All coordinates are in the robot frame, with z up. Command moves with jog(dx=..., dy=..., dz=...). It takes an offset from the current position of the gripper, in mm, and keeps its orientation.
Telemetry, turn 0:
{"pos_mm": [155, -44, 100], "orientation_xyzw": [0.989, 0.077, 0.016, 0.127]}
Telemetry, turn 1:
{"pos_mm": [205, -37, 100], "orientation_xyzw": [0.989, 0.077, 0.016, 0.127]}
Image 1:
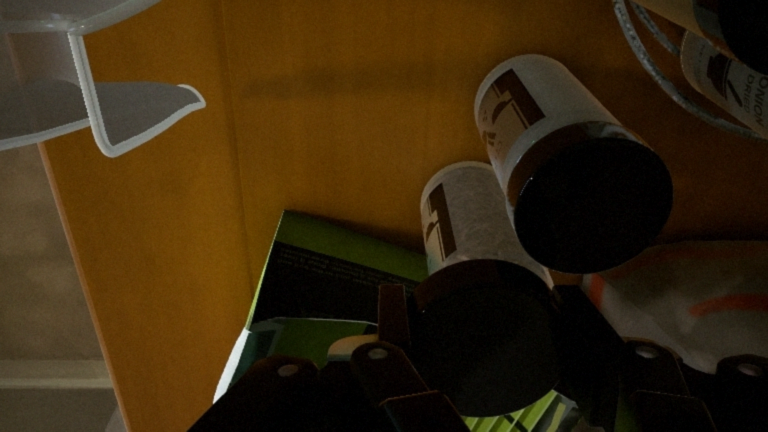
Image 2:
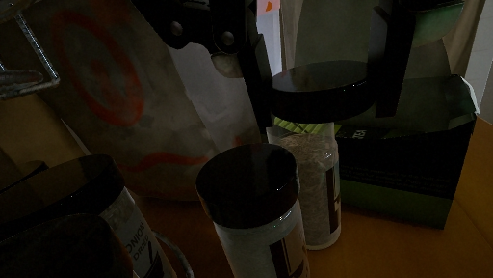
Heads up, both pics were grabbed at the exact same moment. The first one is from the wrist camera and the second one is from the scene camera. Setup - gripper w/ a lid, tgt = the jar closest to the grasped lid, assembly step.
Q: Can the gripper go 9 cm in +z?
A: jog(dx=0, dy=0, dz=90)

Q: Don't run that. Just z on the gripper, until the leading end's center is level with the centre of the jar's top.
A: jog(dx=0, dy=0, dz=-33)

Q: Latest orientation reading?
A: [0.989, 0.077, 0.016, 0.127]
